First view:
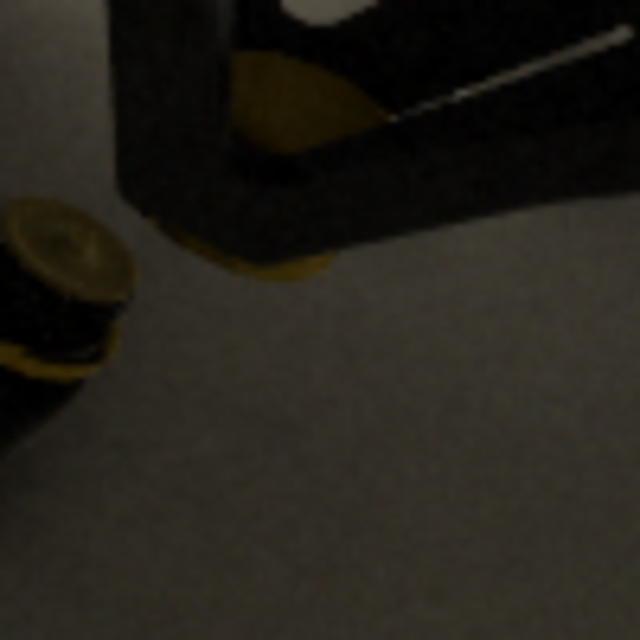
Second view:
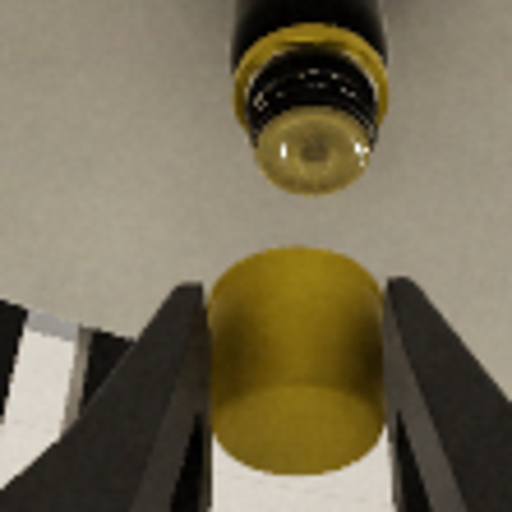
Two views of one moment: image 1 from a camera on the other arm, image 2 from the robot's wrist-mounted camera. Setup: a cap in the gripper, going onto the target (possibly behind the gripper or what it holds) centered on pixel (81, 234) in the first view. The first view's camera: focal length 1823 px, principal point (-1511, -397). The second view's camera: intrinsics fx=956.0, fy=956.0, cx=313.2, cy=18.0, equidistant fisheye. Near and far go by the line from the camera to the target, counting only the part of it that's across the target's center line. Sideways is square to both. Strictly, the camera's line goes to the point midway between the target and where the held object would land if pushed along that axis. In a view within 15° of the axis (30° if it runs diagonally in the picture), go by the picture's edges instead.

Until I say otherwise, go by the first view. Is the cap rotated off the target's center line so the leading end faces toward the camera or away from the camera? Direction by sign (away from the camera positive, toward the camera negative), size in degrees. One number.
0.7

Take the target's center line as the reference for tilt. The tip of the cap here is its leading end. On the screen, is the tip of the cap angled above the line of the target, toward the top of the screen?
No

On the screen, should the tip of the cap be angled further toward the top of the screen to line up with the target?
Yes

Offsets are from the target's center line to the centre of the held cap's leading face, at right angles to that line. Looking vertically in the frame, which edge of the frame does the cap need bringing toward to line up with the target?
The top edge

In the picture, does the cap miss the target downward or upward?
It misses downward in the picture.
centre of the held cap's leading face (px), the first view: (220, 203)
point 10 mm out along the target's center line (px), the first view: (124, 193)
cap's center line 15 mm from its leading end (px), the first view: (288, 131)
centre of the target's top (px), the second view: (314, 169)
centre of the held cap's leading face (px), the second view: (296, 309)
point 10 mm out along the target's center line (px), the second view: (316, 222)
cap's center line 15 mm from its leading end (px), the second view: (298, 405)
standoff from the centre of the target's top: 19 mm
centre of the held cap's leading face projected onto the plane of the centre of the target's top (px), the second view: (294, 206)
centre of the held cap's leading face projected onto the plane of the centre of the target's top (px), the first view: (134, 280)

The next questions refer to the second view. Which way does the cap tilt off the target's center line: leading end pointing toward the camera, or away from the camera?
away
